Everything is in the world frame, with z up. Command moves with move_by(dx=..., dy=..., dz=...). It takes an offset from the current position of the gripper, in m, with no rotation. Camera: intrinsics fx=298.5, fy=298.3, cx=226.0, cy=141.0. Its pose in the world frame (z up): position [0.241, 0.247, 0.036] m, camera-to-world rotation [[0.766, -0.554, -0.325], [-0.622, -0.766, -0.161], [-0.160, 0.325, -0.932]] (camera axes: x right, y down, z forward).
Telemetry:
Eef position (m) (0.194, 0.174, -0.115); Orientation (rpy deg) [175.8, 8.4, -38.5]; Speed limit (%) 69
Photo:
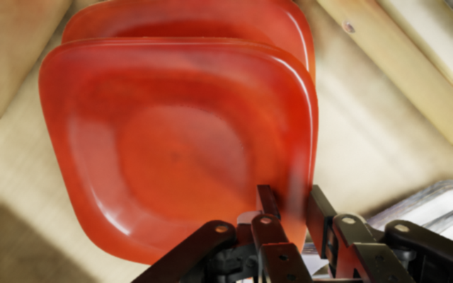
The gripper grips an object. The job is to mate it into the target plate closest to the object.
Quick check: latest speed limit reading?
69%
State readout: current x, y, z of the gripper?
(0.194, 0.174, -0.115)
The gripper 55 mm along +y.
move_by(dx=0.000, dy=0.055, dz=0.000)
